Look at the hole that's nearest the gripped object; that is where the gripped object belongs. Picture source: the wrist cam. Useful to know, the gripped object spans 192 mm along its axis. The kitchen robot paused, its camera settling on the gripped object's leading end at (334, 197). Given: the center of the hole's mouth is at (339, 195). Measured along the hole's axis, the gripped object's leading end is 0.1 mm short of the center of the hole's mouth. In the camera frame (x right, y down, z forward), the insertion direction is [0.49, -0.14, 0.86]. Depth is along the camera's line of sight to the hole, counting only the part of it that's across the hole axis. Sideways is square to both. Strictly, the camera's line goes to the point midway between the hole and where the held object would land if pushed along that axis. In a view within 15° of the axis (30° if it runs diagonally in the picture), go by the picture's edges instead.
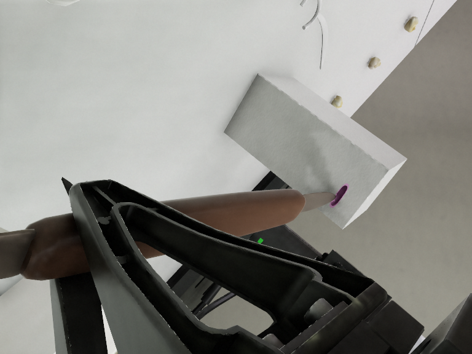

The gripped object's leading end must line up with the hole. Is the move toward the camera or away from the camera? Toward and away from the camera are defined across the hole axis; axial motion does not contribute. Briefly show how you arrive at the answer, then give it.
Leading end at (334, 197), hole at (339, 195)
Gap along the axis ≈ 0.1 mm
Pushed straight in, it lands at (334, 197)
Its miss has a component of 4.8 px away from the camera
Scale that way ≈ 1.8 px/mm
Offset = 4.8 / 1.8 = 2.7 mm
Answer: toward
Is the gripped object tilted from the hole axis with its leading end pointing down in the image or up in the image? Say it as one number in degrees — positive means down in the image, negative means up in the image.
9
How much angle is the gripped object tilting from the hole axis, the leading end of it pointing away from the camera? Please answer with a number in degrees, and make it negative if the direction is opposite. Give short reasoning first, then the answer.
Leading end at (334, 197)
50 mm back along its center line: (286, 206)
If it were straight, that would be at (300, 218)
The difference has a component of 6.2 px away from the camera
At about 2.05 px/mm, that's 6.2 / 2.05 = 3.0 mm
Its rear end leans asin(3.0 / 50) = 3° that way, so its leading end points toward the camera
Answer: -3
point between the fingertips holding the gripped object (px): (78, 221)
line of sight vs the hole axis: 20 deg
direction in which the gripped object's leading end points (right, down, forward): [0.60, -0.04, 0.80]
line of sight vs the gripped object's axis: 25 deg
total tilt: 9 deg
